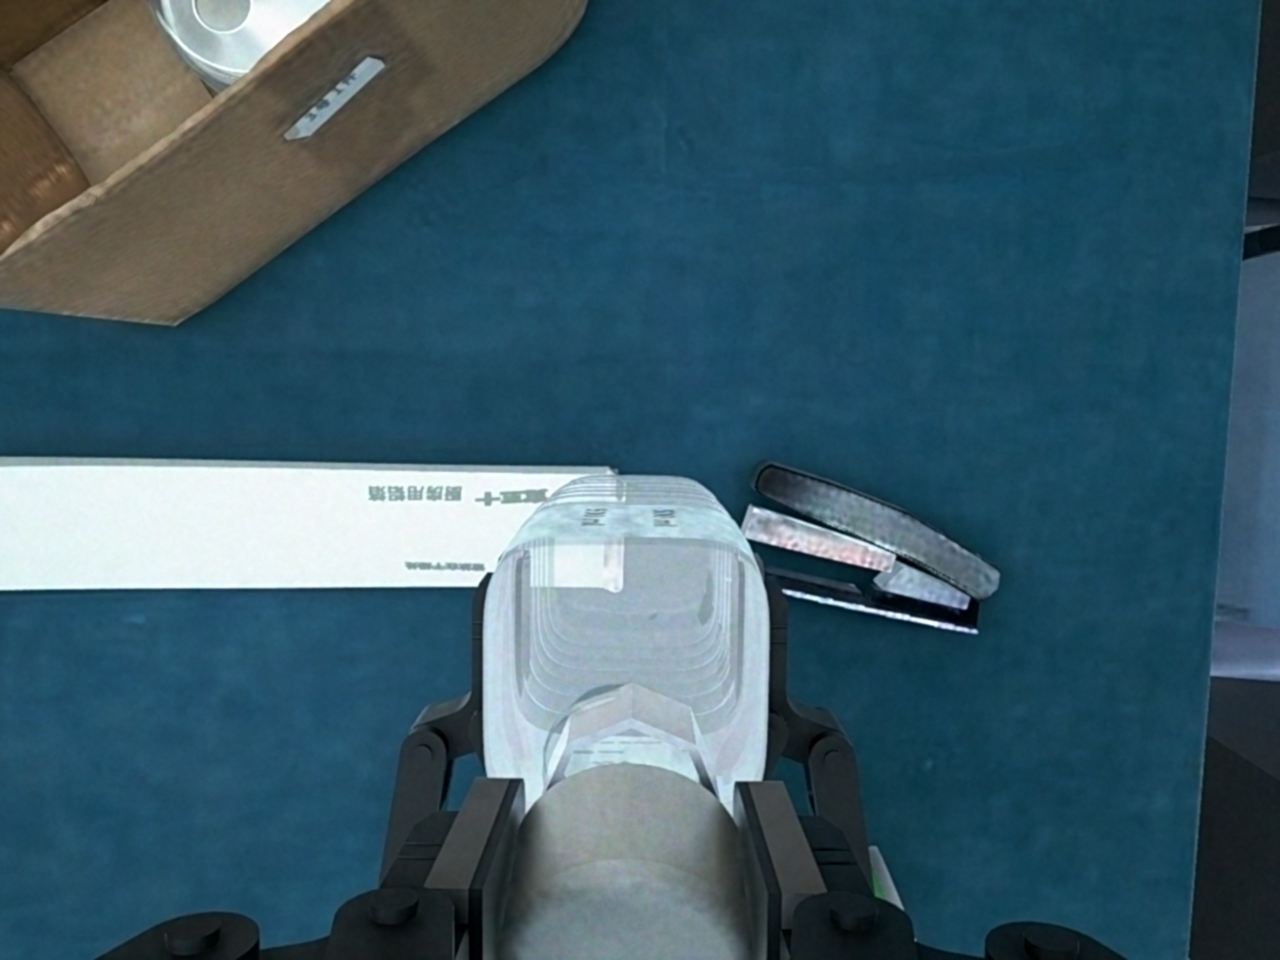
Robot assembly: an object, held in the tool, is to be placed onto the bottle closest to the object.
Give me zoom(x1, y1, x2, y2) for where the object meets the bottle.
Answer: zoom(380, 540, 800, 960)
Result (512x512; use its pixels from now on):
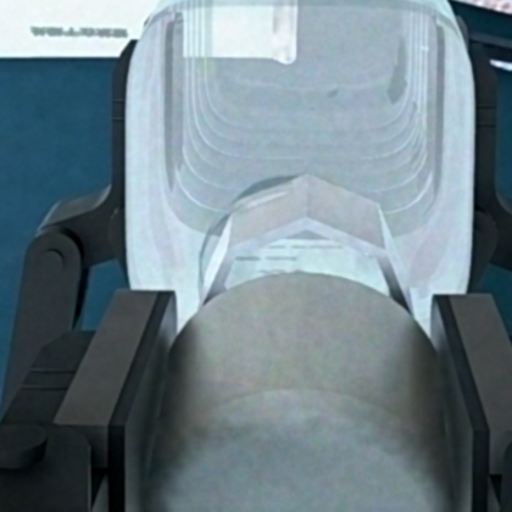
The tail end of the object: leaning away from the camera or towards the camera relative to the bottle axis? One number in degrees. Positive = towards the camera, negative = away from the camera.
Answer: -13
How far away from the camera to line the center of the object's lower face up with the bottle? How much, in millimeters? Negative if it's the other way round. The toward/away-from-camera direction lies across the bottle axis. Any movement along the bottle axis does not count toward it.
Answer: -5
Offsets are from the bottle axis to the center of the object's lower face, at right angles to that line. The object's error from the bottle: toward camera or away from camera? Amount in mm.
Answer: Away from camera, 5 mm.
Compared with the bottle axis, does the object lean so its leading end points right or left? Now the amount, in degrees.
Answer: 0°
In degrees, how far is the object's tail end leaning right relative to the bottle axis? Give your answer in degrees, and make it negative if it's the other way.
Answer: 0
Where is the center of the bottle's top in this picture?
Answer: [305, 325]
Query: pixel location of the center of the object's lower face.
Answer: [303, 391]
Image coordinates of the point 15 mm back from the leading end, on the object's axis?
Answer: [300, 488]
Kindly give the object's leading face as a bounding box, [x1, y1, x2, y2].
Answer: [162, 270, 444, 503]
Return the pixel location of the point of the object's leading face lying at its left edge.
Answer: [162, 387]
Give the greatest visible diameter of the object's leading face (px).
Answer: 282 px
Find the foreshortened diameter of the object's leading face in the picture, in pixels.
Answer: 231 px
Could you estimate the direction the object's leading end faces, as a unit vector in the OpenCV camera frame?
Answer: [0.01, -0.33, 0.94]
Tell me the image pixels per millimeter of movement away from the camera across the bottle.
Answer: 8.1
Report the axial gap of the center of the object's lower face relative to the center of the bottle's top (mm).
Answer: 7 mm
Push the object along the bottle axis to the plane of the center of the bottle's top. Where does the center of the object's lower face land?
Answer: [303, 365]
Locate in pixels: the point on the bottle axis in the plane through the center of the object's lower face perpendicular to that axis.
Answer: [304, 349]
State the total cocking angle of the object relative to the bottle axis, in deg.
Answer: 13°
